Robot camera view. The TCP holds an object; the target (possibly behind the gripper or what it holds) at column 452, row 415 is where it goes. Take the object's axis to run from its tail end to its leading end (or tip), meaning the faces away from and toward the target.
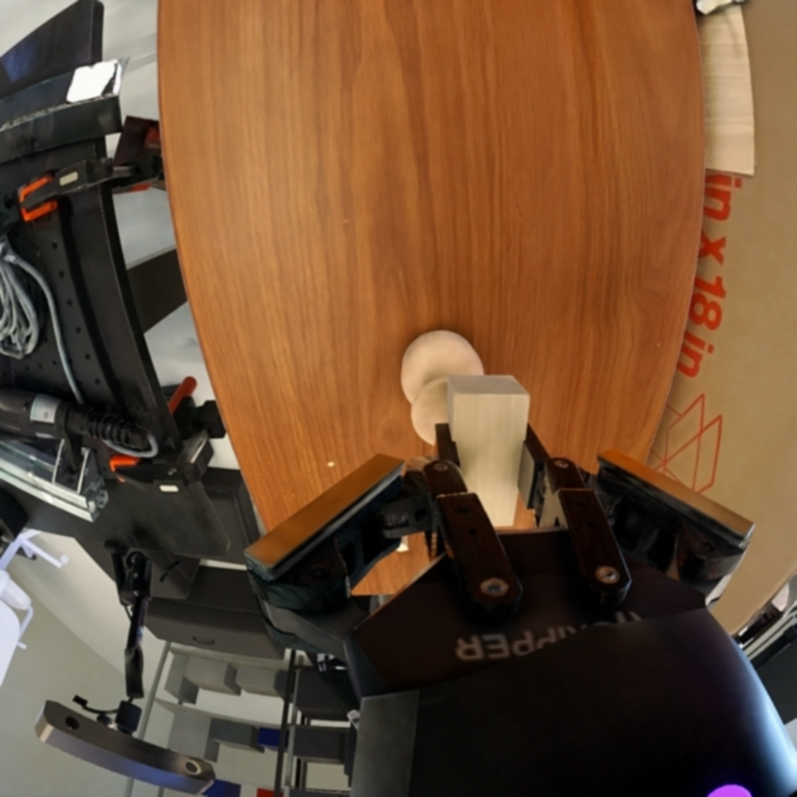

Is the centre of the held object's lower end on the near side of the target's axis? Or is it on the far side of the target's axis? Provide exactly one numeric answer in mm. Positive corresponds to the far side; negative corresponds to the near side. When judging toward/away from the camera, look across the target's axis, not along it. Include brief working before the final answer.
Leading end at [476, 437], target at [452, 415]
Gap along the axis ≈ 15.8 mm
Pushed straight on, it lands at [470, 418]
Its miss has a component of 7.9 px to the far side
Scale that way ≈ 1.65 px/mm
Offset = 7.9 / 1.65 = 4.8 mm
Answer: 4.8

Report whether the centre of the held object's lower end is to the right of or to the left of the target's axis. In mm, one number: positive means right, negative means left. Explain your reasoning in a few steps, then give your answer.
Leading end at [476, 437], target at [452, 415]
Gap along the axis ≈ 15.8 mm
Pushed straight on, it lands at [470, 418]
Its miss has a component of 16.6 px right
Scale that way ≈ 2.01 px/mm
Offset = 16.6 / 2.01 = 8.3 mm
Answer: 8.3

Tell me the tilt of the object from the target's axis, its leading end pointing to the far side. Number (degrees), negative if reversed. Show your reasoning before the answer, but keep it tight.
Leading end at [476, 437]
20 mm back along its center line: [482, 457]
If it were straight, that would be at [485, 465]
The difference has a component of 7.6 px to the near side
At about 1.75 px/mm, that's 7.6 / 1.75 = 4.3 mm
Its tail end leans asin(4.3 / 20) = 12° that way, so its leading end points to the far side
Answer: 12
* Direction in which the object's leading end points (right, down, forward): [0.05, -0.32, 0.95]
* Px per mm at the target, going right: 2.0
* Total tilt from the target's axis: 13°
